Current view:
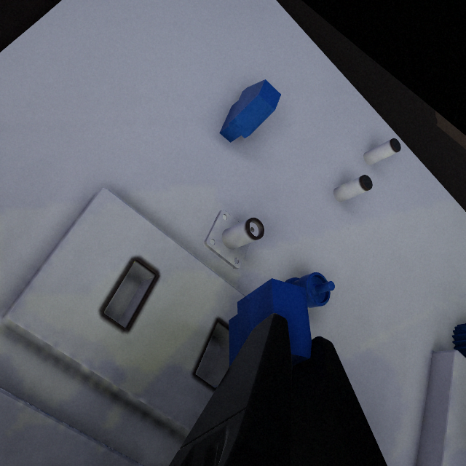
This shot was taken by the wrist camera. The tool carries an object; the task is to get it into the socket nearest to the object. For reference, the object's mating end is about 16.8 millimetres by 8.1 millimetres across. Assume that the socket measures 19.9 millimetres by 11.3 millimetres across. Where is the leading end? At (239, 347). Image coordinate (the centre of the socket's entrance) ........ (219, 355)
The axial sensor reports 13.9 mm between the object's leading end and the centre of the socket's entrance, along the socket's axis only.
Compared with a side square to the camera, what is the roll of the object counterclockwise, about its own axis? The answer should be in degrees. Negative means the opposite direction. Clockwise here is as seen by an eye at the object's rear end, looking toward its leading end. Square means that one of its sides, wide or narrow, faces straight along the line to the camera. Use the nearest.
-33.3
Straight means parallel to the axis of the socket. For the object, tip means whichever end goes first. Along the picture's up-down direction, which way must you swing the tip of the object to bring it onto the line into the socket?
Upward
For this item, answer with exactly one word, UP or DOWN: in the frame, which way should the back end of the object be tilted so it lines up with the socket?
DOWN
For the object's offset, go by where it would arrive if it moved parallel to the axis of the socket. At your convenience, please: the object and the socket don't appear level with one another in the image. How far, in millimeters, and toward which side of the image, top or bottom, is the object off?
Toward the top, 1.5 mm
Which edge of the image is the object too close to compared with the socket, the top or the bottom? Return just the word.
top
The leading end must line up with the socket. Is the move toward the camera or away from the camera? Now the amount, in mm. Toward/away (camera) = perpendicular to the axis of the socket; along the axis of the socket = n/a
away, 2.0 mm
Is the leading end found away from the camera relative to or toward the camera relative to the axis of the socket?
toward
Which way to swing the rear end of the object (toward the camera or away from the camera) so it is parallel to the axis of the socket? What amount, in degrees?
away, 1.0°
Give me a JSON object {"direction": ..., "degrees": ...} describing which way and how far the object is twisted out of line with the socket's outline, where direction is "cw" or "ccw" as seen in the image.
{"direction": "ccw", "degrees": 19.9}
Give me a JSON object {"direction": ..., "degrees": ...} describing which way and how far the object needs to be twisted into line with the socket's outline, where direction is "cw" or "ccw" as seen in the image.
{"direction": "cw", "degrees": 19.9}
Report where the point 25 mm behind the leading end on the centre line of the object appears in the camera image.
(289, 319)
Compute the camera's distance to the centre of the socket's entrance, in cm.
16.4 cm
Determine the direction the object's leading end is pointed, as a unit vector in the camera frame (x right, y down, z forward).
[-0.53, 0.48, 0.70]
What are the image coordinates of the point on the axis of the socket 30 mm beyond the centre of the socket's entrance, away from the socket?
(280, 346)
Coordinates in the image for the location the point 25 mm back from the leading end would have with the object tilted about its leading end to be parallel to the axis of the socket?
(295, 338)
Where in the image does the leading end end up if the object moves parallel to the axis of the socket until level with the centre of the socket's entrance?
(214, 351)
